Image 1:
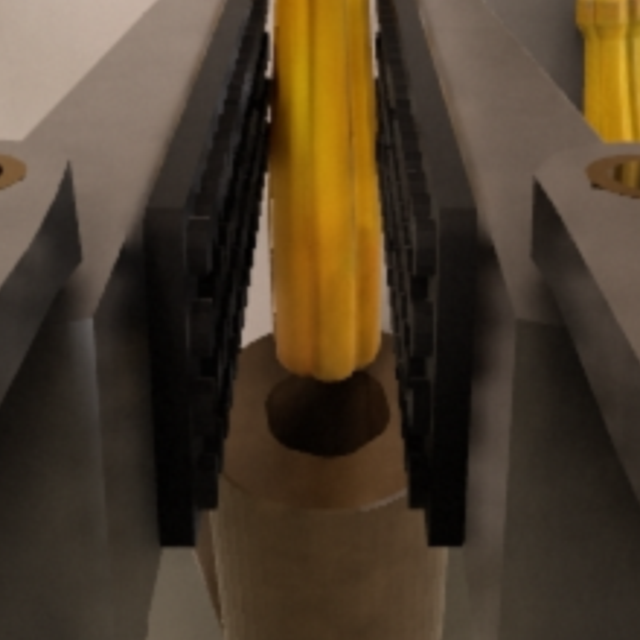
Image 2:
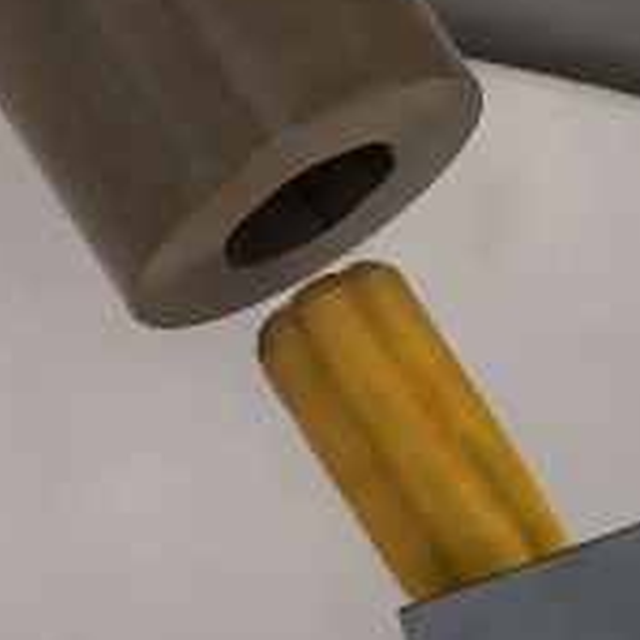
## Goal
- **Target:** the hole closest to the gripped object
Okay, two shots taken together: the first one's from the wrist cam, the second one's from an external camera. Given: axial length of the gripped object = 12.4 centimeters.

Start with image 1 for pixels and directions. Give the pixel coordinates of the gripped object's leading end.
(326, 353)
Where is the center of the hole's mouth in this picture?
(327, 408)
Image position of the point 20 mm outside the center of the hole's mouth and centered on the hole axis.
(324, 283)
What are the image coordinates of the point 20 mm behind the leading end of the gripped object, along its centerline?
(324, 221)
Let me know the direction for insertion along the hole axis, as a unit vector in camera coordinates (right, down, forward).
[0.01, 0.78, 0.62]
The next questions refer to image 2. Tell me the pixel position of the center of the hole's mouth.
(309, 205)
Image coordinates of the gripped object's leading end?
(314, 297)
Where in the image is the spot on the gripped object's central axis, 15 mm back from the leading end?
(422, 464)
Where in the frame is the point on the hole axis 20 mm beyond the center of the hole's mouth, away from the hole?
(456, 425)
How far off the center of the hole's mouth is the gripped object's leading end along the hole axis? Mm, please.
5.8 mm
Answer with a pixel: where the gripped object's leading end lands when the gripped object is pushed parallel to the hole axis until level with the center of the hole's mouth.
(273, 234)
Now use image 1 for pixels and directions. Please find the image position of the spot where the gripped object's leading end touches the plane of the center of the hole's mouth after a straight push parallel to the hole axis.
(327, 387)
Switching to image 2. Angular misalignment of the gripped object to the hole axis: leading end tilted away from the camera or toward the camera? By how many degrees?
0°
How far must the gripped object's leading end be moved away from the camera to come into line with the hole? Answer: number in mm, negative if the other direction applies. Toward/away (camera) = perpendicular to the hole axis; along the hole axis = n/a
-0.9
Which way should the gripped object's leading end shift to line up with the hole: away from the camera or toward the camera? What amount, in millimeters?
Toward, 0.9 mm
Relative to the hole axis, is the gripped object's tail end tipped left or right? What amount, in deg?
Left, 1°
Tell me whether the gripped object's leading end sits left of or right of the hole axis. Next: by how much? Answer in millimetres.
Left, 3.4 mm
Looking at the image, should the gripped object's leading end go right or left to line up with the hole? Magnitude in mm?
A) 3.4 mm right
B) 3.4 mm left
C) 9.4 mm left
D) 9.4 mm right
A
